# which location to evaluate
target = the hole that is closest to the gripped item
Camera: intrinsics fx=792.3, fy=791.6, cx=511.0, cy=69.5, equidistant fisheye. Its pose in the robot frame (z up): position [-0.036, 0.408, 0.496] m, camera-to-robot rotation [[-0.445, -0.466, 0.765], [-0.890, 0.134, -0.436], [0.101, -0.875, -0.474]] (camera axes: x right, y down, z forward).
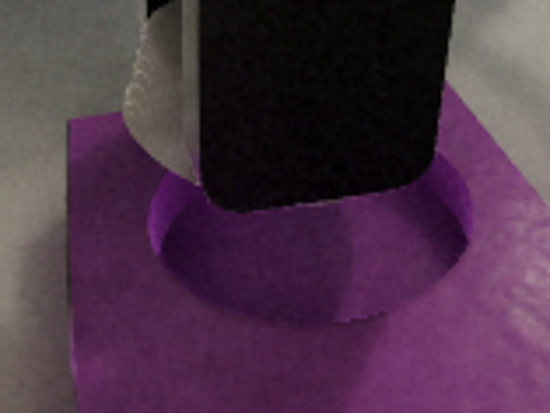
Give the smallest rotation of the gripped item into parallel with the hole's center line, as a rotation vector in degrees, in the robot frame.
[-17, -2, 0]
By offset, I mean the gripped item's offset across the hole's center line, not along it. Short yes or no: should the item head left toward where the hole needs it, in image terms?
No
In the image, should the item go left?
No
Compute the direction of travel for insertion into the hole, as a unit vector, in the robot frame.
[0.00, 0.00, -1.00]
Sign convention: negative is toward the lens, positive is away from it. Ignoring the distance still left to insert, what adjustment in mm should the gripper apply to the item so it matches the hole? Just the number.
-7.4
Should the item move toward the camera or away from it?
toward
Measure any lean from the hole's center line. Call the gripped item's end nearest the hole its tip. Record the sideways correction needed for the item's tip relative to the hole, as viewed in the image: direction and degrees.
Right, 17°
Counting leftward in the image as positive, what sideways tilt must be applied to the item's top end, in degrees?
17°
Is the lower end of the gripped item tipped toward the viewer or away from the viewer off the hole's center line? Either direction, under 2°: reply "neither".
toward
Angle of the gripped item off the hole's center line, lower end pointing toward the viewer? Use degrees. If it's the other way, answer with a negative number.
5
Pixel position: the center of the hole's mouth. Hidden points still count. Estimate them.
(310, 203)
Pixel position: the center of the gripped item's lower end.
(254, 129)
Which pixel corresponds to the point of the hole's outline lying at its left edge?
(149, 213)
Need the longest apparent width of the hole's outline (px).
324
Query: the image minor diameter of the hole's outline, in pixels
208
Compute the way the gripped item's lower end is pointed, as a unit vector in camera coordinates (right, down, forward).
[-0.34, 0.89, 0.30]
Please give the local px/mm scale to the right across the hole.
9.6
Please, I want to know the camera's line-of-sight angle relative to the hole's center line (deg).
51
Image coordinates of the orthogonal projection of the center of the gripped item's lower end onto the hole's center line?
(308, 167)
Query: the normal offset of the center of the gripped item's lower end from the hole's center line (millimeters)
9.2
